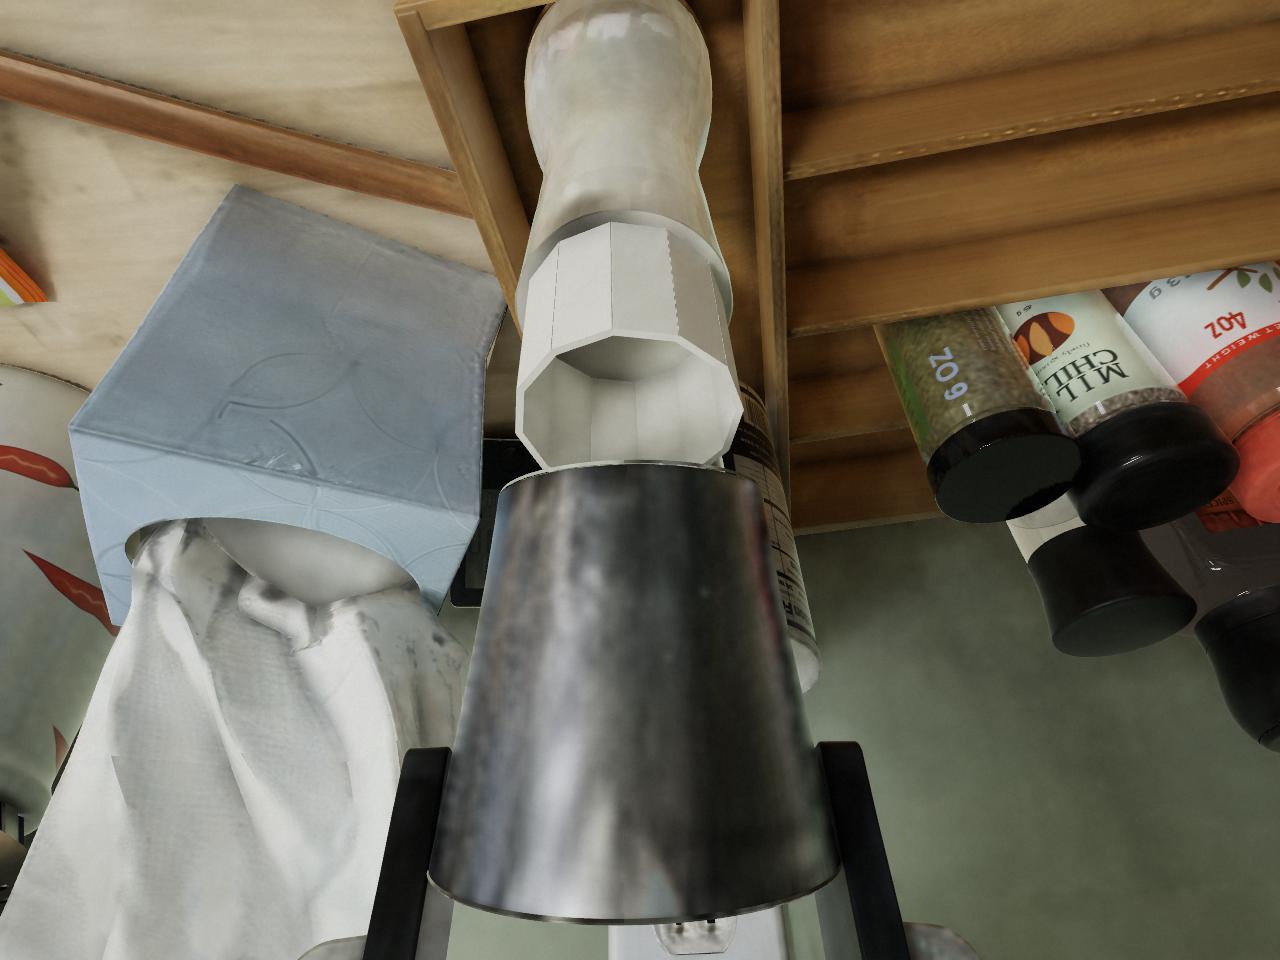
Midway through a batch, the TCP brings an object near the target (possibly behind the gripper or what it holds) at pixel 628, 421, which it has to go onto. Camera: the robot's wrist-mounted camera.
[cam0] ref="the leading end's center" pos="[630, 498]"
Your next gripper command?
Swing the object's back end 25° towards the camera, pivoting on its leading end. Move the object 8 mm towards the camera. Then push it straight on.
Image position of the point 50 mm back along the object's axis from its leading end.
[635, 792]
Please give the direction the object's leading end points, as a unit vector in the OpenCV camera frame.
[-0.02, -0.96, 0.27]
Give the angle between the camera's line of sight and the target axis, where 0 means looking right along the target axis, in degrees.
45°
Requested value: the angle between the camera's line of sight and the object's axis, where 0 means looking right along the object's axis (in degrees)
76°
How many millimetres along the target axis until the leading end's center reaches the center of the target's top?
12 mm
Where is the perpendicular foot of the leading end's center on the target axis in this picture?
[630, 469]
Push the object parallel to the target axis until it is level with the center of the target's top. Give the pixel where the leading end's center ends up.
[629, 451]
